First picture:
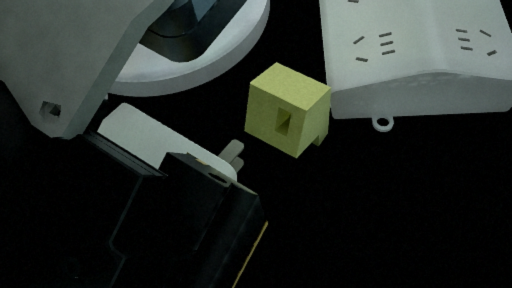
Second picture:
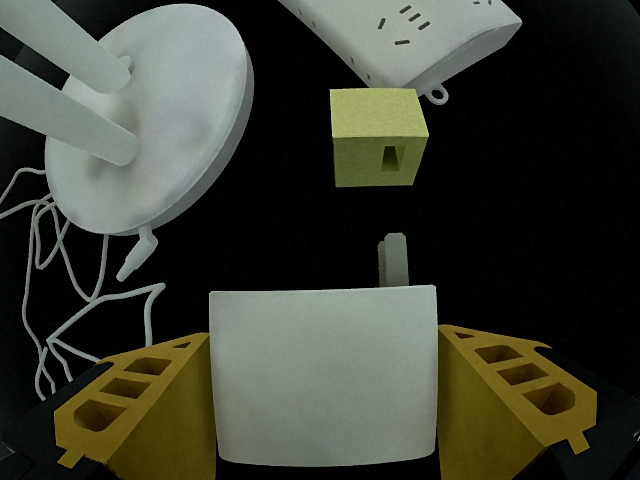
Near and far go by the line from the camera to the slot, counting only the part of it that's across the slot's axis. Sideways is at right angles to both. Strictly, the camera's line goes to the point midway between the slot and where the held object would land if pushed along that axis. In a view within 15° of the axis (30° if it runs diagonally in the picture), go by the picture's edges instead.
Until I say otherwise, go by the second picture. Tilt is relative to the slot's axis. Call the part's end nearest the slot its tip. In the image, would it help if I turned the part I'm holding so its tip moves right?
No
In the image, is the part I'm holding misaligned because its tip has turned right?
Yes
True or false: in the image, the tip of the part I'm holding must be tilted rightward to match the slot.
False
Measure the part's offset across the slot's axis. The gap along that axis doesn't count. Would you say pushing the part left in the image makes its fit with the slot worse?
Yes
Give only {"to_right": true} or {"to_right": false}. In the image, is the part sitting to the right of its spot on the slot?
{"to_right": false}
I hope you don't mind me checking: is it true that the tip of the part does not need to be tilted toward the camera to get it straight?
Yes
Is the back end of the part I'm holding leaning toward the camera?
No.
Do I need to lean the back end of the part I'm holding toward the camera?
Yes.
